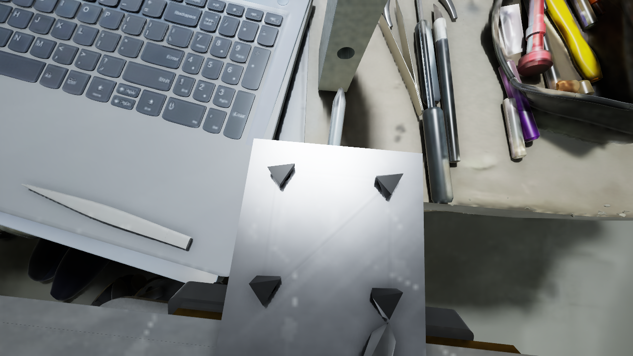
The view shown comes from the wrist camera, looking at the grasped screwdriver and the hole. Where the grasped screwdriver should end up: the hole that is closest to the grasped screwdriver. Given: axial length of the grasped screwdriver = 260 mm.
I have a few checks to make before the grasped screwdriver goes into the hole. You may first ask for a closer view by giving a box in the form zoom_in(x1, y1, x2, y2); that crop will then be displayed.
zoom_in(290, 10, 410, 130)
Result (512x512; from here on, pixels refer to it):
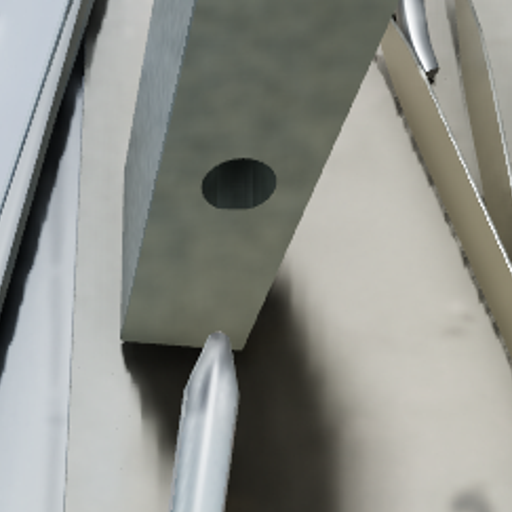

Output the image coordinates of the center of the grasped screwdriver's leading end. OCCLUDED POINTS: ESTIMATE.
(220, 330)

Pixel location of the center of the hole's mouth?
(238, 185)

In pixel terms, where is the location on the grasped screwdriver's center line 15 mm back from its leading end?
(206, 434)

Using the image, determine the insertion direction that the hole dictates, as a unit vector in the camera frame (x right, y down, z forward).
[0.02, -0.98, 0.17]

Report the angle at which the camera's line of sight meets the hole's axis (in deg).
52

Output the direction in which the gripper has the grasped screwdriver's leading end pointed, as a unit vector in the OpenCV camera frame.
[0.14, -0.99, 0.06]

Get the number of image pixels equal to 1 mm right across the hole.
7.0

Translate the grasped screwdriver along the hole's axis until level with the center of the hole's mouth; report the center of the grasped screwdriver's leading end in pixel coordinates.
(220, 184)

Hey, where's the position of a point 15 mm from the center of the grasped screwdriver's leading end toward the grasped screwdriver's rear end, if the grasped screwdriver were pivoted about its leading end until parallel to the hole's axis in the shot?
(219, 430)

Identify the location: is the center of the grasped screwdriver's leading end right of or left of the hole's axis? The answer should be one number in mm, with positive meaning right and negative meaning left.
-2.6

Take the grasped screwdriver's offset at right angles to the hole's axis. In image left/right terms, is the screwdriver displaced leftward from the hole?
Yes

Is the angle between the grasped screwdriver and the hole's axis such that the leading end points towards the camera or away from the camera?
Towards

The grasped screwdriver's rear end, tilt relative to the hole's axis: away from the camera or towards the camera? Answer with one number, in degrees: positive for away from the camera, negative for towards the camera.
+6

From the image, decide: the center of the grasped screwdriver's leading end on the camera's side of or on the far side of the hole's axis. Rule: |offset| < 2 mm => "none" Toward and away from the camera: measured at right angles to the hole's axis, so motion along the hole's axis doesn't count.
none

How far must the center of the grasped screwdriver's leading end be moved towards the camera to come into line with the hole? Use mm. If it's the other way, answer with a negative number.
-0.4

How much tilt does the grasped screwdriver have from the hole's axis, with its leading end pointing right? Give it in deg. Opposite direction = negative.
+7
